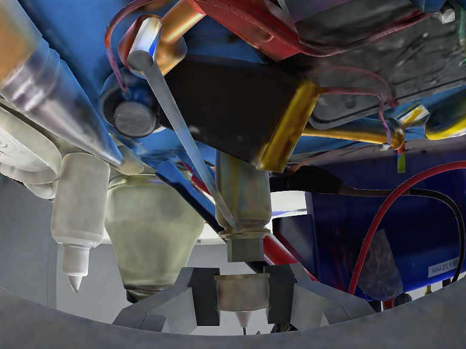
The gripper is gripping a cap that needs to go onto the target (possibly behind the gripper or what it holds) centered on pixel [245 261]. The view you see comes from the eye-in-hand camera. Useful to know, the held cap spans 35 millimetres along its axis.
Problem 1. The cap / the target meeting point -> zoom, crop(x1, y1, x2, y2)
crop(190, 240, 290, 340)
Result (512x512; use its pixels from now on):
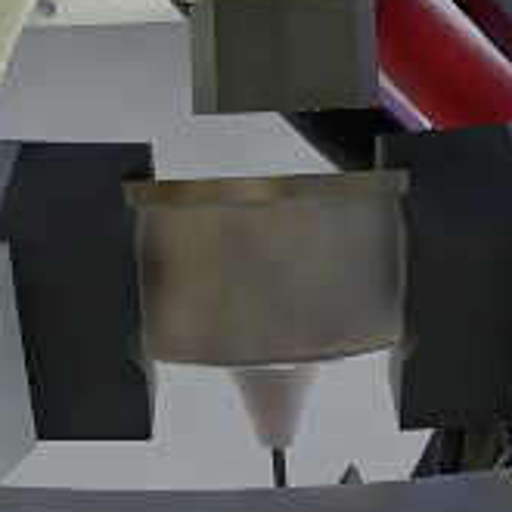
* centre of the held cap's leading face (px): (265, 179)
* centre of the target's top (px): (286, 111)
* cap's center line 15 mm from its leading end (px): (274, 387)
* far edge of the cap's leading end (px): (266, 181)
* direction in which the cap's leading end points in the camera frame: [-0.04, -0.90, 0.44]
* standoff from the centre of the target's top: 5 mm
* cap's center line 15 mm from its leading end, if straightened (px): (273, 384)
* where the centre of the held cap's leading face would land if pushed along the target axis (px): (262, 112)

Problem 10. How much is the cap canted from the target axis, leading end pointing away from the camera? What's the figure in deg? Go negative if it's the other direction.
4
